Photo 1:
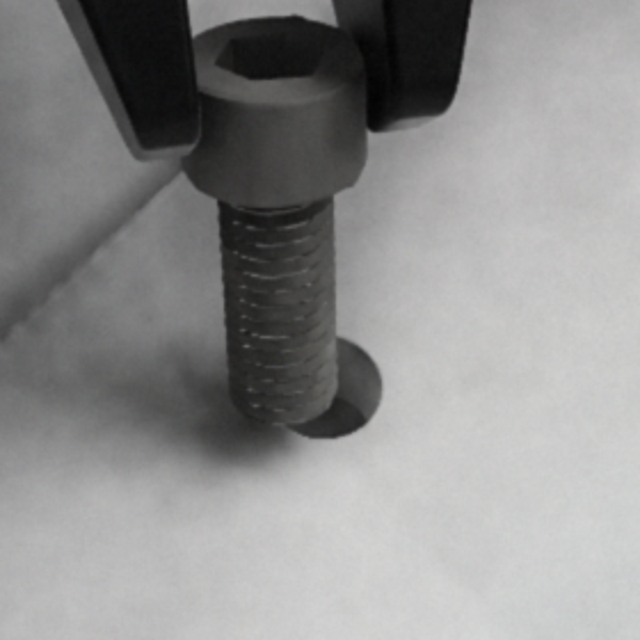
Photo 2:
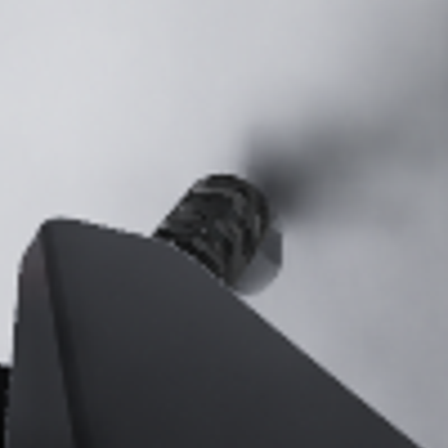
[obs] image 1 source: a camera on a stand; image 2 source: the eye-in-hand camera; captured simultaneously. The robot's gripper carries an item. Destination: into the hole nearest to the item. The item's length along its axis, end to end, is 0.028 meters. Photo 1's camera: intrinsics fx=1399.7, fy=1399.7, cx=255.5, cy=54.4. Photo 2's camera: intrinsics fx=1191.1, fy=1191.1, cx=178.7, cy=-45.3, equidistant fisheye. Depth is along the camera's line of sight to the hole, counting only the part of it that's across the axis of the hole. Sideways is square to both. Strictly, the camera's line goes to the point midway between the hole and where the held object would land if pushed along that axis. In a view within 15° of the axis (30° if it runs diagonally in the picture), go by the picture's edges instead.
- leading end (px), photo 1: (283, 392)
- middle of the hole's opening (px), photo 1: (323, 385)
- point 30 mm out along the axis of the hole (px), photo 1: (337, 137)
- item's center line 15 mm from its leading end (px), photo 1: (276, 224)
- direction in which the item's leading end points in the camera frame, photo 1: [0.04, 0.89, 0.45]
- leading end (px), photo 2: (227, 213)
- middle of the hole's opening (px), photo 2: (240, 247)
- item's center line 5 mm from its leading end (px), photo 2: (209, 238)
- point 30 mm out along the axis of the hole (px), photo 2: (14, 328)
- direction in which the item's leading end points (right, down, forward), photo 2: [0.34, -0.24, 0.91]
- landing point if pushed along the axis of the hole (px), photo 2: (246, 206)
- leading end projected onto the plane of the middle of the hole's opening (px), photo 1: (283, 413)

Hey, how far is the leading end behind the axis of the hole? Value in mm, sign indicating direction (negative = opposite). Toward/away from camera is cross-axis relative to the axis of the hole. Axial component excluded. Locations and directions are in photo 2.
-2.2

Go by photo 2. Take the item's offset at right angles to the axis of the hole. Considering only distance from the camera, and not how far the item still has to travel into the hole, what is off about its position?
It is too close to the camera

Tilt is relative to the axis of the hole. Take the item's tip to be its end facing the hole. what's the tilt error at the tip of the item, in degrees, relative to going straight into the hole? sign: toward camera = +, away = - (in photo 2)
-9°

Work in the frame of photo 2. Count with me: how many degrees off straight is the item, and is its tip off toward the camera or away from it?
9 degrees, away from the camera.

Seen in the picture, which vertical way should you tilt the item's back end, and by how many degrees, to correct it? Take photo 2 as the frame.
Up, 18°

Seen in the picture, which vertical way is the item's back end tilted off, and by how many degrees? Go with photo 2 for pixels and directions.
Down, 18°
